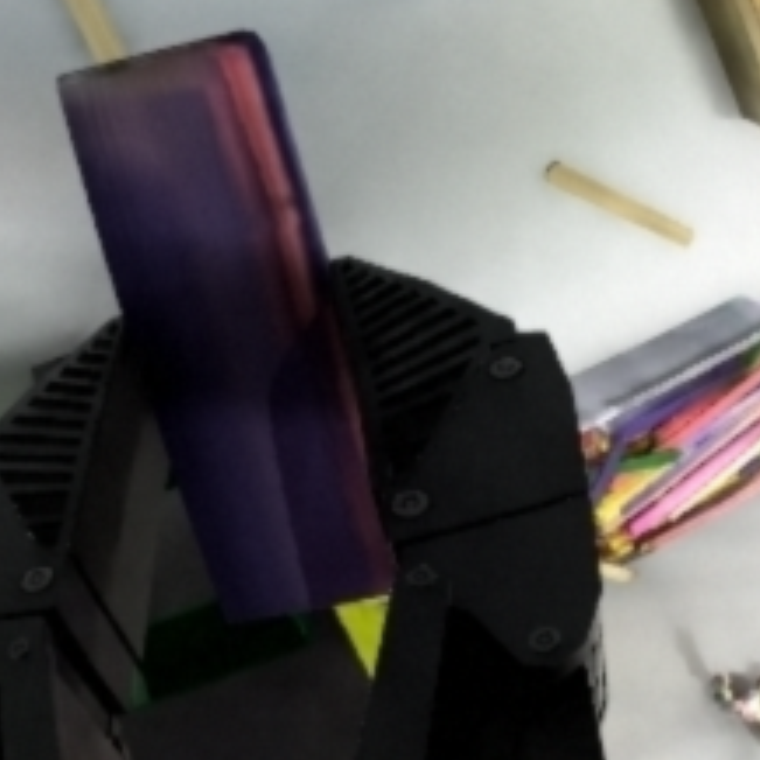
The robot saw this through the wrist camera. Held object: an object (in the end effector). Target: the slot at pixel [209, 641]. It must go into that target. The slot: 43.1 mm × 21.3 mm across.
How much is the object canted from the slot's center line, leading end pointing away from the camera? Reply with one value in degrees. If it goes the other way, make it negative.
-13.0
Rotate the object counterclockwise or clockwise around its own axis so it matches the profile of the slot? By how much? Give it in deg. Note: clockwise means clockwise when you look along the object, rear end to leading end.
counterclockwise, 16.0°
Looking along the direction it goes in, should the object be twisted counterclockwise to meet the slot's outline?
Yes.
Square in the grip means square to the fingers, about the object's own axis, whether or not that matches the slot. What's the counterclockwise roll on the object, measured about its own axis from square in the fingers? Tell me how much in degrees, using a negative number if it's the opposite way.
+0.3
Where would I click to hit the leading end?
(320, 586)
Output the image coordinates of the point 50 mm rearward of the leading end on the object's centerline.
(264, 401)
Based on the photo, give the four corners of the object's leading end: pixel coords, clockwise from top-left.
(234, 576), (405, 541), (416, 593), (230, 629)
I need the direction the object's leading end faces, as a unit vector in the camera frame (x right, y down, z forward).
[0.24, 0.94, 0.24]
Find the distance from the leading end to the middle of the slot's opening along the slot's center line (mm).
9.4 mm
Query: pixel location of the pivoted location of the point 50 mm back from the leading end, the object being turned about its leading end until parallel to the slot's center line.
(271, 434)
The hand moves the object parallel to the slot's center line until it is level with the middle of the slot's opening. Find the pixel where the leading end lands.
(328, 608)
